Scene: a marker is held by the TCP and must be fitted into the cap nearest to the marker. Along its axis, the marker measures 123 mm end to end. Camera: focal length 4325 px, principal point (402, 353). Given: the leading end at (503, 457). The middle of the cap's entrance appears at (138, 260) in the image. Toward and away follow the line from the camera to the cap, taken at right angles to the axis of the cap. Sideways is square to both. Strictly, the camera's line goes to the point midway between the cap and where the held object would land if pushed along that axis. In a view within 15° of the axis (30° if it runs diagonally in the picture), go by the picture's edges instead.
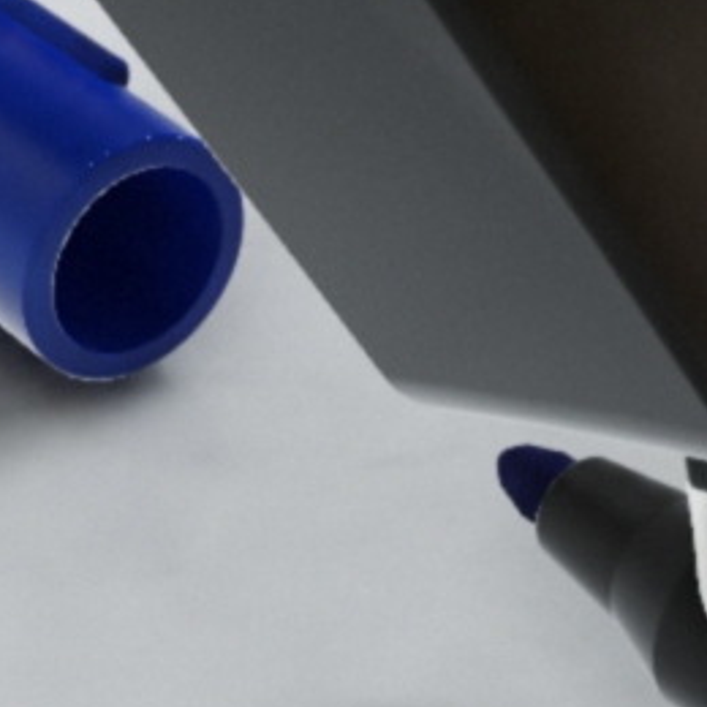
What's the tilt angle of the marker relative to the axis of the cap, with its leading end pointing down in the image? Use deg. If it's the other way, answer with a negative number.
1

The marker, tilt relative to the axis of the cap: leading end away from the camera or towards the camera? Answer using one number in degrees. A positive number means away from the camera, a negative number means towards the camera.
2
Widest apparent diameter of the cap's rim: 207 px
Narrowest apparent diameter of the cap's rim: 143 px
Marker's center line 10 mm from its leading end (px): (612, 530)
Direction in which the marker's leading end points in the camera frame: [-0.62, -0.41, 0.66]
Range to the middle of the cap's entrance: 28.3 cm
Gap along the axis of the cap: 33.9 mm
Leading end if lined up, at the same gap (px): (467, 503)
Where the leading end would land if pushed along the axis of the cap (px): (171, 218)
